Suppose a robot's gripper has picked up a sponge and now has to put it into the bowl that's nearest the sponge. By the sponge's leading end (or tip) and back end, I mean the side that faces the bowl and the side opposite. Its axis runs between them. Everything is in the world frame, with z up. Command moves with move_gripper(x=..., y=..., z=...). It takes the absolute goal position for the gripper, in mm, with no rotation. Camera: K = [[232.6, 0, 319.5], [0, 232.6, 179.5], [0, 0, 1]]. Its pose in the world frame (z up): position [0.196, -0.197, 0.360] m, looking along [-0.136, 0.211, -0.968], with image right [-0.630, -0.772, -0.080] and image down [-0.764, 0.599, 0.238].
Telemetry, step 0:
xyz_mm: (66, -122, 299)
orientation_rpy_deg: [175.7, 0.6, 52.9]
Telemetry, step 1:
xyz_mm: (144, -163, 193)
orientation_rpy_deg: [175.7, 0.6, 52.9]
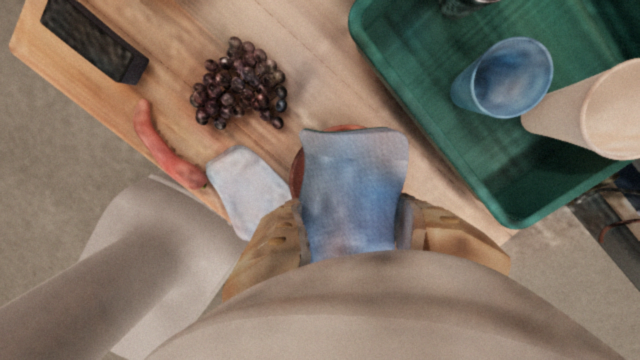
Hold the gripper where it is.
move_gripper(x=144, y=-163, z=193)
